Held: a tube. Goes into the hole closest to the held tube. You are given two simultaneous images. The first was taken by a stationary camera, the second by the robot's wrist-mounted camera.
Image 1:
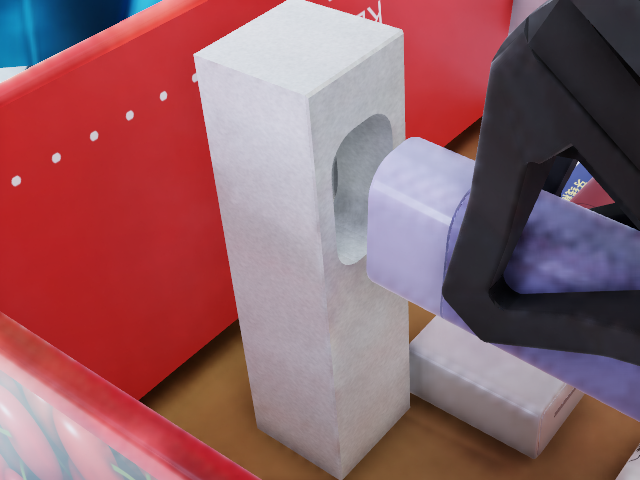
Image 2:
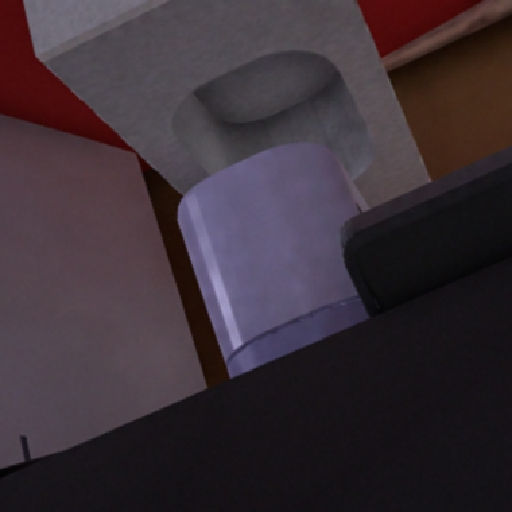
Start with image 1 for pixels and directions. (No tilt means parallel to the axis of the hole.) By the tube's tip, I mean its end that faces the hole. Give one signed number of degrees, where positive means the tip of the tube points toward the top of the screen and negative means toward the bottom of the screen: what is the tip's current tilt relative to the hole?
2

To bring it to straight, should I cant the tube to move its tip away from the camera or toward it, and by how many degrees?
Tip away from the camera, 4°

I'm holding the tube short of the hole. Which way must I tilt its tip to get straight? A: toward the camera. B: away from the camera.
B

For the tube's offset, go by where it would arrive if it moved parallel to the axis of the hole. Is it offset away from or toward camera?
Toward

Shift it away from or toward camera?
Away

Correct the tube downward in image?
No

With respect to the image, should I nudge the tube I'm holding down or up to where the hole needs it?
up

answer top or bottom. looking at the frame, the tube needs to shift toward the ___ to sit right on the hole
top
